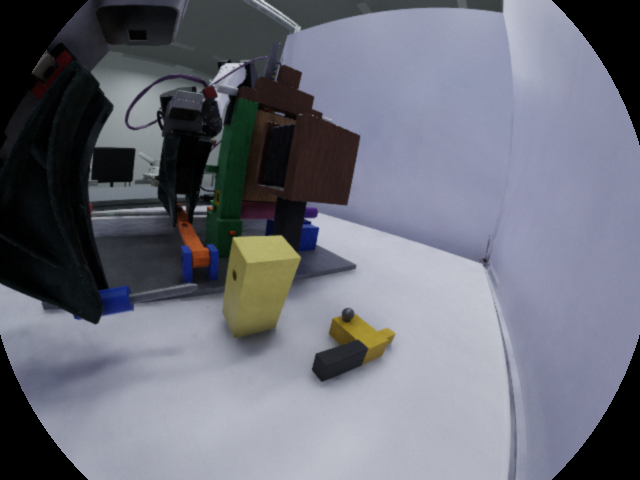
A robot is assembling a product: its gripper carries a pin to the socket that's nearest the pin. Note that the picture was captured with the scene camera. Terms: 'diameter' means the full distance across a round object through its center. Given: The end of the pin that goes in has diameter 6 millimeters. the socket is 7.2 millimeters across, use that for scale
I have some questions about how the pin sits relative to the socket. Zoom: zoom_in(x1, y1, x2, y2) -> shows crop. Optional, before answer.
zoom_in(150, 230, 260, 340)
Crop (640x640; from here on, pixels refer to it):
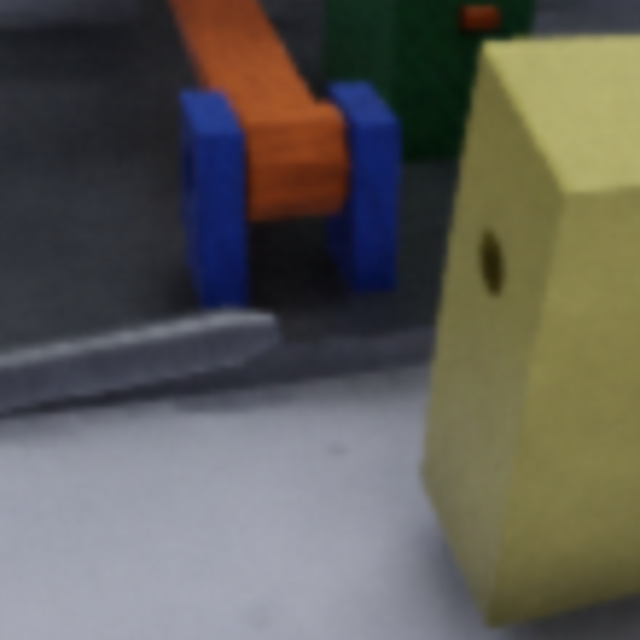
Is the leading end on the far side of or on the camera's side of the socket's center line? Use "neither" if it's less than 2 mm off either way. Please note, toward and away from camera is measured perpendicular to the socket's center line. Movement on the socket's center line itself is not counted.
Far side
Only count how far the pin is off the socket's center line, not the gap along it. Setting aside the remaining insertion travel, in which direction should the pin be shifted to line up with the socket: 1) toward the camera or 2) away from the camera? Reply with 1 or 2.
1
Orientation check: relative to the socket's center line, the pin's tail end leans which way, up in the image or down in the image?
Down
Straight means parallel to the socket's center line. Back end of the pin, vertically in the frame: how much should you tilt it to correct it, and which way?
4.4°, up
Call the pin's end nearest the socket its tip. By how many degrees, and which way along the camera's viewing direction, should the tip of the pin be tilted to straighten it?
5.9° away from the camera
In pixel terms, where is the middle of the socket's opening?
(491, 262)
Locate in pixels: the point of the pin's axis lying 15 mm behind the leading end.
(140, 352)
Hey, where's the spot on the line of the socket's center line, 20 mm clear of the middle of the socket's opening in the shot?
(311, 282)
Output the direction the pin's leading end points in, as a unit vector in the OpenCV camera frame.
[0.80, -0.13, 0.59]
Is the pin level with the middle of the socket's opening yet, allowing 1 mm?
No
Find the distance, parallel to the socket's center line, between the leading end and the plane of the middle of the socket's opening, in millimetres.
23.3 mm
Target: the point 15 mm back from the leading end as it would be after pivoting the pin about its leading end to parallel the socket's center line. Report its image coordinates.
(139, 341)
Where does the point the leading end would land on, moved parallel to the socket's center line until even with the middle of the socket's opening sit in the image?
(482, 301)
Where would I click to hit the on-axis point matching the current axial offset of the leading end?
(280, 285)
